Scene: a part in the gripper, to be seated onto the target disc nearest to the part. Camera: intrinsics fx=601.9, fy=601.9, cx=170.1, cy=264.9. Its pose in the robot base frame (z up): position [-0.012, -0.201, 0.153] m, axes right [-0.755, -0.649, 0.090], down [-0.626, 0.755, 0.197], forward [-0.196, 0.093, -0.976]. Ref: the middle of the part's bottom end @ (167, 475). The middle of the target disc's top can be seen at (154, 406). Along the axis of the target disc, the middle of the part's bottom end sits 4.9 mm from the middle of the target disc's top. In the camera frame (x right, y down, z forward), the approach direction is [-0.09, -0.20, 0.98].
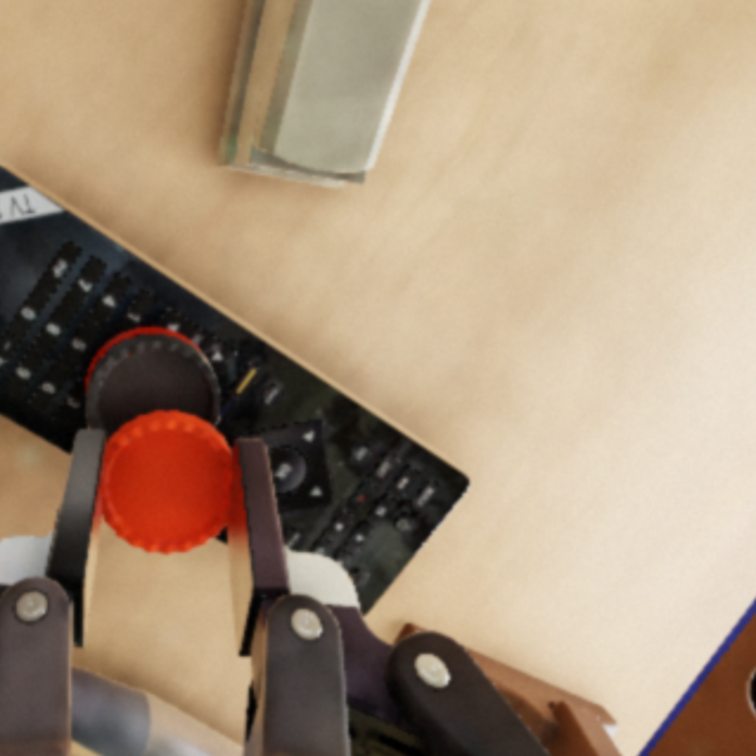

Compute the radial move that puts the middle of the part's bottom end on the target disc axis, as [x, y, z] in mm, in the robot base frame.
[12.2, -10.1, 0.0]
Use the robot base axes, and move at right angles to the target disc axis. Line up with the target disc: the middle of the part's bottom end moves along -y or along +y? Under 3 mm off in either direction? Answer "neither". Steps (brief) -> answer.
Move right ≈ -0.5 mm, along [-0.66, -0.75, 0.00]
Move farther from the camera ≈ -15.8 mm, along [-0.75, 0.66, 0.00]
y: -0.5 × -0.75 + -15.8 × 0.66 = -10.1 mm
Answer: -y
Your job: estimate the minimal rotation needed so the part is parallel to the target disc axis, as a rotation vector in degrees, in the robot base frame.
[1, -6, 0]
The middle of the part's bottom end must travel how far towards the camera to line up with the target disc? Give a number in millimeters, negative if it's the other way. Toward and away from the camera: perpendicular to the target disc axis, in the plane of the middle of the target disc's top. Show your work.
Leading end at (167, 475), target disc at (154, 406)
Gap along the axis ≈ 4.9 mm
Pushed straight on, it lands at (165, 464)
Its miss has a component of 59.6 px farther from the camera
Scale that way ≈ 3.77 px/mm
Offset = 59.6 / 3.77 = 15.8 mm
Answer: 15.8
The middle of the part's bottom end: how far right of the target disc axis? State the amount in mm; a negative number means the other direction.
0.5
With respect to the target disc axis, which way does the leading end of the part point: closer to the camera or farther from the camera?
Farther
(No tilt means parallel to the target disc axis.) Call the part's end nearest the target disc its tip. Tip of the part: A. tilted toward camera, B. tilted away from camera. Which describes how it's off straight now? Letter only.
B
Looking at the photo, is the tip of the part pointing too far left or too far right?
It's pointing too far right.
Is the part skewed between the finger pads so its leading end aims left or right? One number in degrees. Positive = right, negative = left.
0
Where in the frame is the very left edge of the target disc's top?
(85, 417)
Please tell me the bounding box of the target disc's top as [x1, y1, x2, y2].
[84, 341, 221, 468]
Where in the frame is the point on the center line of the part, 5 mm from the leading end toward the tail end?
(167, 485)
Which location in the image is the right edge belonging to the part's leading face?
(235, 465)
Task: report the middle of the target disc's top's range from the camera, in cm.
14.9 cm
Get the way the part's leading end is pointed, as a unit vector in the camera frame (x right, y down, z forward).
[-0.01, -0.14, 0.99]
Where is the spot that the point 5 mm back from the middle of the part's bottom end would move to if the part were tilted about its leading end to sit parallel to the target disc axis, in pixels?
(168, 486)
